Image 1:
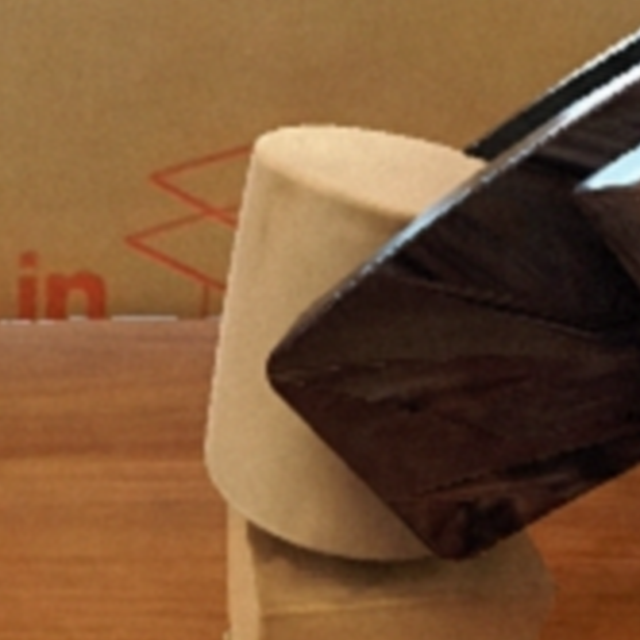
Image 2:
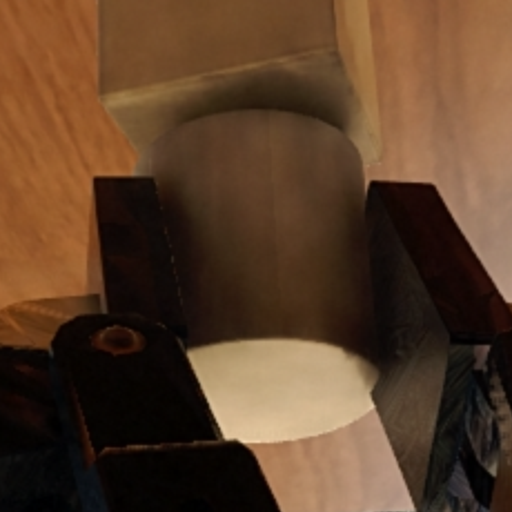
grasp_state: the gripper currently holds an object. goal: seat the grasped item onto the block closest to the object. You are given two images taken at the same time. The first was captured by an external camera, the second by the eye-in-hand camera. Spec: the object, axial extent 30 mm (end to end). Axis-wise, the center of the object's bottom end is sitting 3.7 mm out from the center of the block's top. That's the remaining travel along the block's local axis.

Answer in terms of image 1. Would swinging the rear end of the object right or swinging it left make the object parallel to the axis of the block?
Left
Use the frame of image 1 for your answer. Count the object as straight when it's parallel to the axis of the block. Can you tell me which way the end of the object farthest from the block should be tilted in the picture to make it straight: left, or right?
Left
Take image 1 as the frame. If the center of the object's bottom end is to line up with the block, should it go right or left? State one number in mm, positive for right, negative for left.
3.8
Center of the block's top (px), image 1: [382, 499]
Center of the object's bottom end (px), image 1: [349, 465]
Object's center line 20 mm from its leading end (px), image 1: [402, 282]
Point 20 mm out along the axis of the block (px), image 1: [416, 322]
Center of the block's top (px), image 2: [246, 133]
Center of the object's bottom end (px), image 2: [246, 174]
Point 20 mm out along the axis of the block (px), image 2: [255, 282]
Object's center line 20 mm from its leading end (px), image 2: [255, 316]
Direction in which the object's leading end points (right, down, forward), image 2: [0.03, -0.87, 0.50]
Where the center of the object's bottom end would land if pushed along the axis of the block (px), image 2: [244, 149]
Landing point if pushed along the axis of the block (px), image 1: [345, 494]
